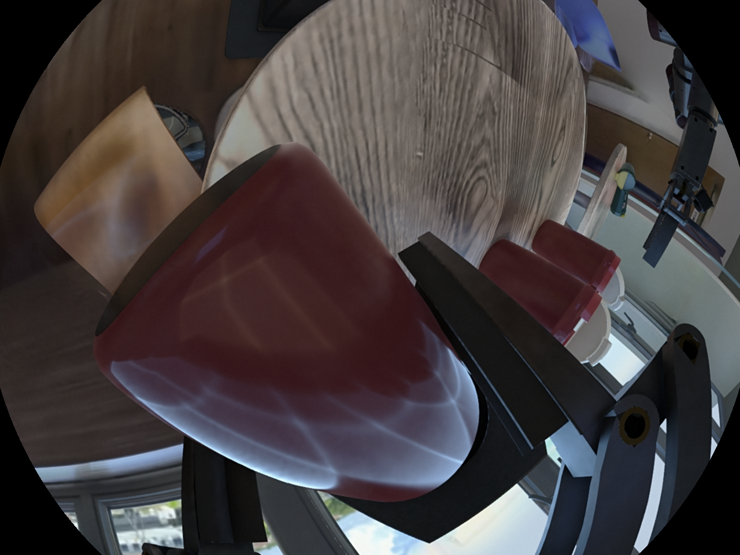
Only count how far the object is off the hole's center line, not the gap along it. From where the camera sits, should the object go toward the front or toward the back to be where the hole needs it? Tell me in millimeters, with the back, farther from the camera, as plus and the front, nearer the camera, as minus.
-4 mm
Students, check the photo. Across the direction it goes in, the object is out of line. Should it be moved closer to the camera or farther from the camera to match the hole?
Closer
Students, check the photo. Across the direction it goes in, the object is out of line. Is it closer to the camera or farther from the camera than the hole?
Farther
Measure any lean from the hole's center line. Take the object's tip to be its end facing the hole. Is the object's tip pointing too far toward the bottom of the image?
Yes
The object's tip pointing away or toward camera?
toward
